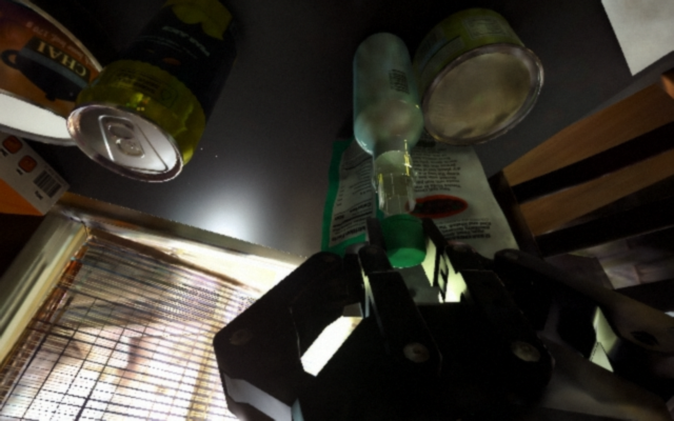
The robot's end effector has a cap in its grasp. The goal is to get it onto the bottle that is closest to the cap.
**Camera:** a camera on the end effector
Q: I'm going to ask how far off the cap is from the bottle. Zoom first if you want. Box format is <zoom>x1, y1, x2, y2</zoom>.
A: <zoom>330, 170, 440, 280</zoom>
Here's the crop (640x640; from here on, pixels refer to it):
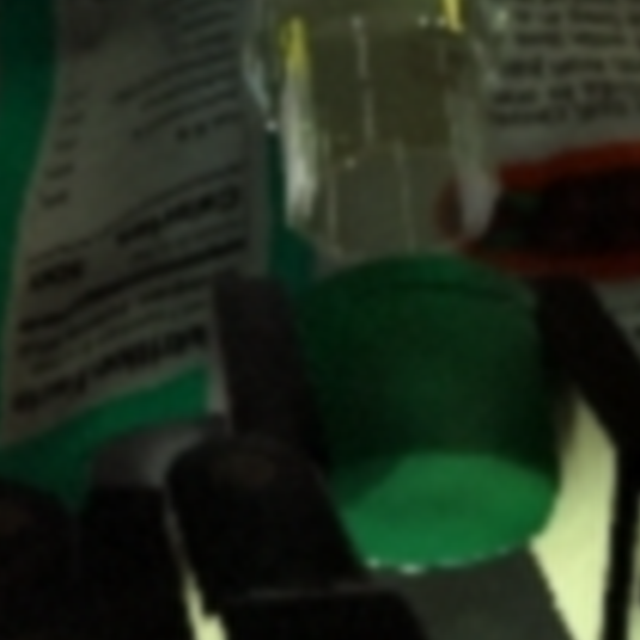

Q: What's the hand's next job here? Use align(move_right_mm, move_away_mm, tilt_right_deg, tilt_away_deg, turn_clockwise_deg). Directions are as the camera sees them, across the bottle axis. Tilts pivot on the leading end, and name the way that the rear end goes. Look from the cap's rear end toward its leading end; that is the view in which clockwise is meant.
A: align(0.0, -6.9, 0, 0, 0)

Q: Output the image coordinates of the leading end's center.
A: [407, 326]

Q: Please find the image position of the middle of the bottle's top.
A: [393, 207]

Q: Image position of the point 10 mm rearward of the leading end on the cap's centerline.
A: [418, 417]

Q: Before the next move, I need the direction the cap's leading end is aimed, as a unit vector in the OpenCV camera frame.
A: [0.02, -0.81, 0.59]

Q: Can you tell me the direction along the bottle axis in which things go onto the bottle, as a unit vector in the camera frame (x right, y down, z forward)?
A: [0.03, -0.81, 0.59]

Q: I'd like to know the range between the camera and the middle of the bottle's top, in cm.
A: 16.6 cm

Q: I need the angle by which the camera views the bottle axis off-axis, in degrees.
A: 54

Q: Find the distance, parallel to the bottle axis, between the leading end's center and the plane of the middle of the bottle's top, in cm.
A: 0.91 cm

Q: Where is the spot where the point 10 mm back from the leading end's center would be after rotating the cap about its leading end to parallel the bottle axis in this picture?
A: [418, 417]

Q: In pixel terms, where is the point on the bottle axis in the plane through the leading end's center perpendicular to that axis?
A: [402, 286]

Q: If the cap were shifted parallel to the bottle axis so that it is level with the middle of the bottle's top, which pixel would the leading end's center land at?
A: [398, 248]
